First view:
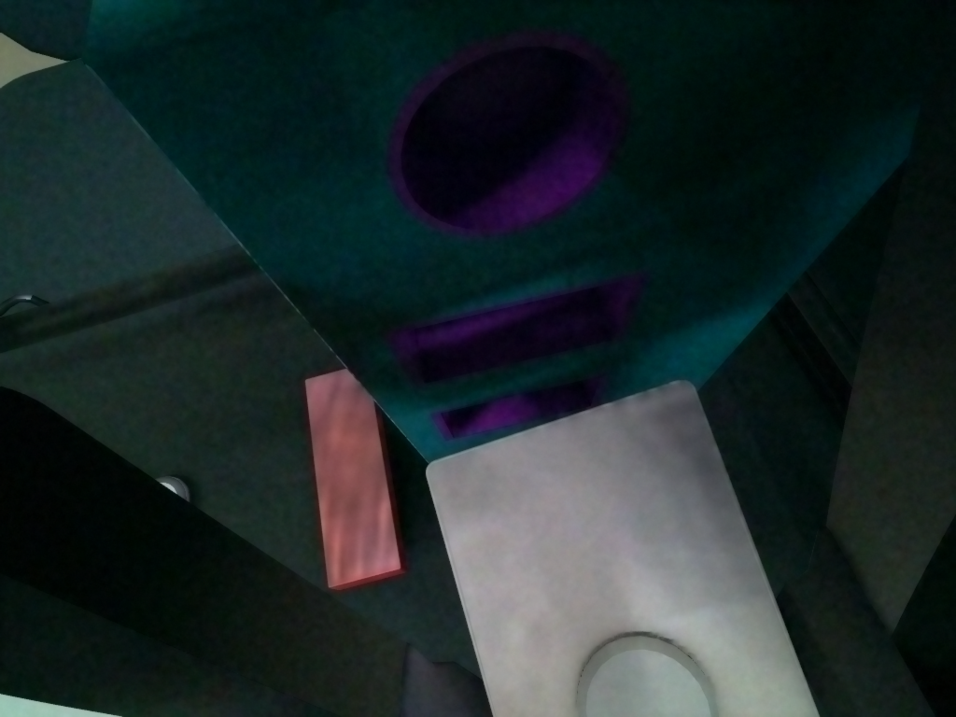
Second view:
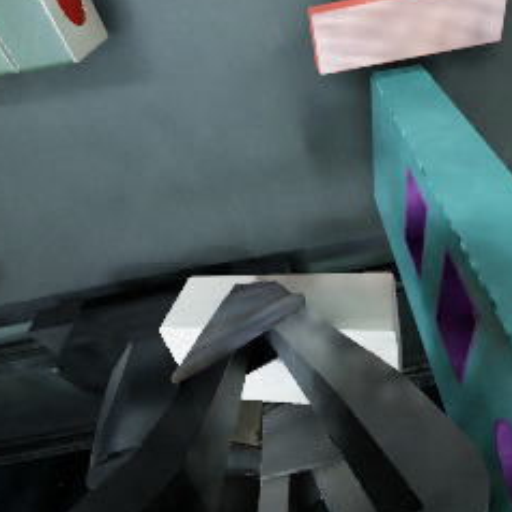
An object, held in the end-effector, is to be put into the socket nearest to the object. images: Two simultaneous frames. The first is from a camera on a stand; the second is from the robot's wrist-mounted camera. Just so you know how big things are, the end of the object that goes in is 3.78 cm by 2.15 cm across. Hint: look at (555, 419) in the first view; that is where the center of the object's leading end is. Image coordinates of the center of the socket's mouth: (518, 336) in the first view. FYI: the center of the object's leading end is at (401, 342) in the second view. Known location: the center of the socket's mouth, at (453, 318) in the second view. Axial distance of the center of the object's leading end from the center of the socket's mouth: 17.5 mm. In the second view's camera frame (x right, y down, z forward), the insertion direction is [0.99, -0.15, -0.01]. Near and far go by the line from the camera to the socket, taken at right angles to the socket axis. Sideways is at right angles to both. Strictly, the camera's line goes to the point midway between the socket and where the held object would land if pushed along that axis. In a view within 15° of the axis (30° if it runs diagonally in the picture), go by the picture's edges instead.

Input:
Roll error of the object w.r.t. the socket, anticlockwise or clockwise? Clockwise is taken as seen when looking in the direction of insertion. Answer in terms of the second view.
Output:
anticlockwise
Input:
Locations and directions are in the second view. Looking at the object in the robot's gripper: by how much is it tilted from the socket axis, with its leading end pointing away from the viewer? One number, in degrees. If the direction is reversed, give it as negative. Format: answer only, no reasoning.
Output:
-9
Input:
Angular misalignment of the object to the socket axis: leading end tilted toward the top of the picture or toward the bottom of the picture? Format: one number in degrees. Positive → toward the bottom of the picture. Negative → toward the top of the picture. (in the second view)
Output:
10
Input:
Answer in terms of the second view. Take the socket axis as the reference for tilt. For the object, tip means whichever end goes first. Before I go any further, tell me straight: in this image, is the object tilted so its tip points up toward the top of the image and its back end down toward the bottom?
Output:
No
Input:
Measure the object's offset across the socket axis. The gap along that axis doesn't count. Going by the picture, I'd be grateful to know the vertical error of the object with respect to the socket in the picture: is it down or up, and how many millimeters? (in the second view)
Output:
Down, 4.7 mm
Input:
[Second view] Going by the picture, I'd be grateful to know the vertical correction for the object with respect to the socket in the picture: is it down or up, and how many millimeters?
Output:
Up, 4.7 mm
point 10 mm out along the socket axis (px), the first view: (532, 387)
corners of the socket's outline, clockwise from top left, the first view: (397, 332), (636, 277), (613, 339), (424, 383)
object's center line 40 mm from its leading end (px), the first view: (642, 697)
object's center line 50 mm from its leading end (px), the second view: (247, 337)
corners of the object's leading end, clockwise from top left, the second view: (397, 273), (401, 349), (404, 411), (400, 333)
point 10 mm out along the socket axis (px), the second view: (421, 323)
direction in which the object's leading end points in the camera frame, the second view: [0.98, -0.05, -0.21]
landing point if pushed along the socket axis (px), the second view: (457, 334)
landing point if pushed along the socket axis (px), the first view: (528, 323)
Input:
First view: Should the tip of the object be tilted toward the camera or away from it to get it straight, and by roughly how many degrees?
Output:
Away from the camera, 13°
